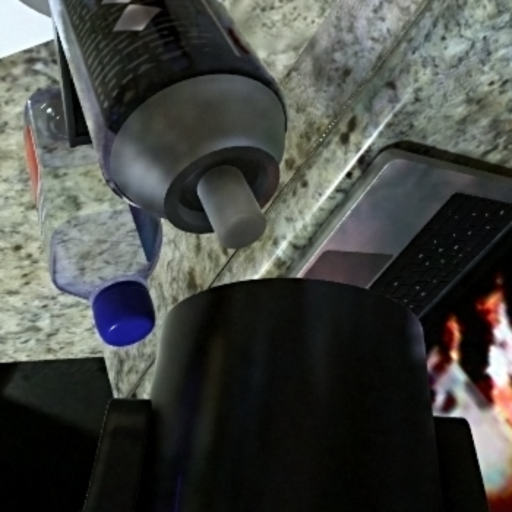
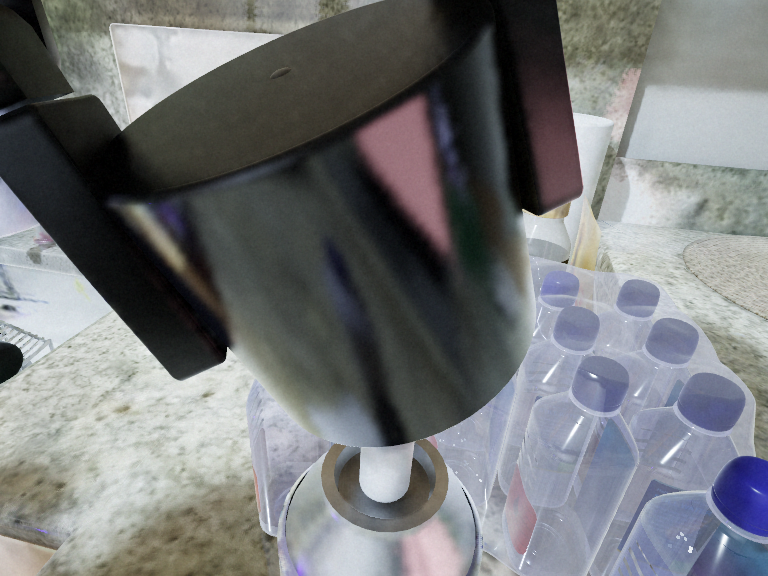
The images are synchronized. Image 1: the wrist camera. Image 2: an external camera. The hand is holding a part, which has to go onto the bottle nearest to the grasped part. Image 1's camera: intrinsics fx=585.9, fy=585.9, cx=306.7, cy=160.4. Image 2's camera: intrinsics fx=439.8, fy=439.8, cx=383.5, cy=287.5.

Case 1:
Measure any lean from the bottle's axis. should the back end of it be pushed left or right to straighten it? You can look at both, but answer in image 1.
right

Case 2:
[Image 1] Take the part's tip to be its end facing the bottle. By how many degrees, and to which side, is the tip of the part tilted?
26° to the right

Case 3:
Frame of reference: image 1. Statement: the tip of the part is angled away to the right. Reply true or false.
true
